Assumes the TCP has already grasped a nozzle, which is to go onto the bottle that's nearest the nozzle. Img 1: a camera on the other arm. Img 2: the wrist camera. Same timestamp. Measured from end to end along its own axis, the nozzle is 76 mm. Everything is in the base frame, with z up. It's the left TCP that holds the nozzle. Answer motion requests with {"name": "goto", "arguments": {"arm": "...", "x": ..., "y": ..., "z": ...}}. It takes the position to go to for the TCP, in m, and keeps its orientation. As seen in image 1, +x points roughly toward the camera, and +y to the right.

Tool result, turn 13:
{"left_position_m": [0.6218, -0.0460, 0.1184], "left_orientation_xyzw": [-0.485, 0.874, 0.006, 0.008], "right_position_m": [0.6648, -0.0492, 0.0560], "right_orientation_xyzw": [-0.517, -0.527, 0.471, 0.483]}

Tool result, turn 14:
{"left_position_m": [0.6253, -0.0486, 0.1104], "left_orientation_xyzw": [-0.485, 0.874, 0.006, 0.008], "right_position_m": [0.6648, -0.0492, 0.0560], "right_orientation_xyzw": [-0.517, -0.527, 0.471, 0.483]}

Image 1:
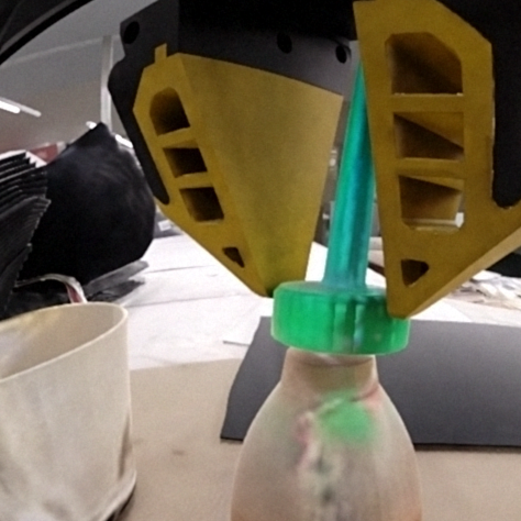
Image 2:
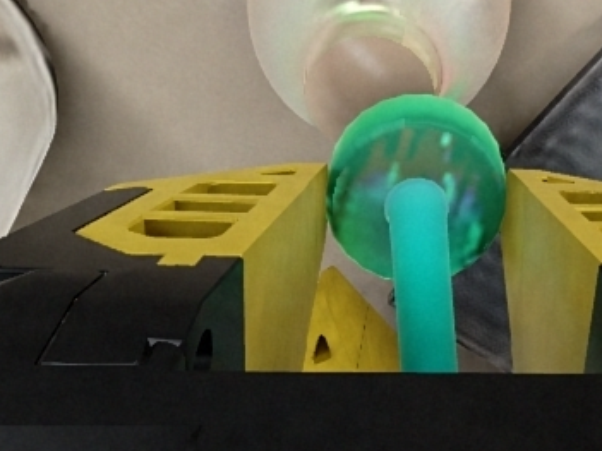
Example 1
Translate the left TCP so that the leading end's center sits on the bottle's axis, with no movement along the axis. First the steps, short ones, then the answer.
Now at [0.6253, -0.0486, 0.1104]
Move by [-0.0147, -0.0018, 0.0000]
x: 0.6253 - 0.0147 = 0.6106
y: -0.0486 - 0.0018 = -0.0504
z: 0.1104 + 0.0000 = 0.1104
Answer: {"name": "goto", "arguments": {"arm": "left", "x": 0.6106, "y": -0.0504, "z": 0.1104}}
